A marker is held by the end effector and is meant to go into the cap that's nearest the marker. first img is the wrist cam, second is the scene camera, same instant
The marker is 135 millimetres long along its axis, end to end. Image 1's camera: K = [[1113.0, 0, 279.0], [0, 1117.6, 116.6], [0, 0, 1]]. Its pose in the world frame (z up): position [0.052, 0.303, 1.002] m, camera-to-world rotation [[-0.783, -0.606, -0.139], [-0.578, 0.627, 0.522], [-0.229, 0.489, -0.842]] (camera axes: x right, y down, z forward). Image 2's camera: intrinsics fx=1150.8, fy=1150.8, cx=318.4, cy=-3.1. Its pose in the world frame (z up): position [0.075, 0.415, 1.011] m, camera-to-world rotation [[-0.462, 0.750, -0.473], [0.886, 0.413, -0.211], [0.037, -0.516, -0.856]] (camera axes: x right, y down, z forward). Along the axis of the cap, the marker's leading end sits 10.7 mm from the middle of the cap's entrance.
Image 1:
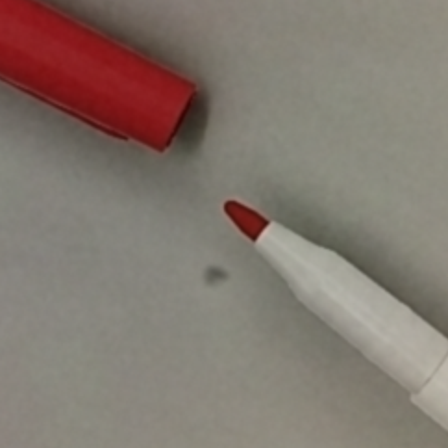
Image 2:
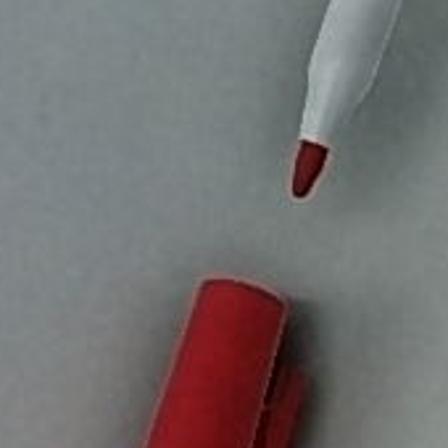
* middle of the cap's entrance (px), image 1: (180, 119)
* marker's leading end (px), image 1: (225, 202)
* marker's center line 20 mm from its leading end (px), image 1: (341, 295)
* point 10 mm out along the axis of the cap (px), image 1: (244, 151)
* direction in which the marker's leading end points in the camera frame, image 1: [-0.78, -0.61, 0.14]
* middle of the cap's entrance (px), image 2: (243, 295)
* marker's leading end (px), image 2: (297, 198)
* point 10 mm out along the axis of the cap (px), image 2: (266, 219)
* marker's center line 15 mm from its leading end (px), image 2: (337, 81)
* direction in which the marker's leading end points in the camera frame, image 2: [-0.32, 0.90, -0.29]
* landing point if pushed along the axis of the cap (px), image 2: (272, 283)
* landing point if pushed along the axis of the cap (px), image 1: (154, 167)
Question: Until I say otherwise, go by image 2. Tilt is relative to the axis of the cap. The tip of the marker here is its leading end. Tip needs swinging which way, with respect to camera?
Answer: Toward the camera.
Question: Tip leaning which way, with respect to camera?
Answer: Away from the camera.
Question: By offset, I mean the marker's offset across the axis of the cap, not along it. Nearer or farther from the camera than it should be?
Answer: nearer
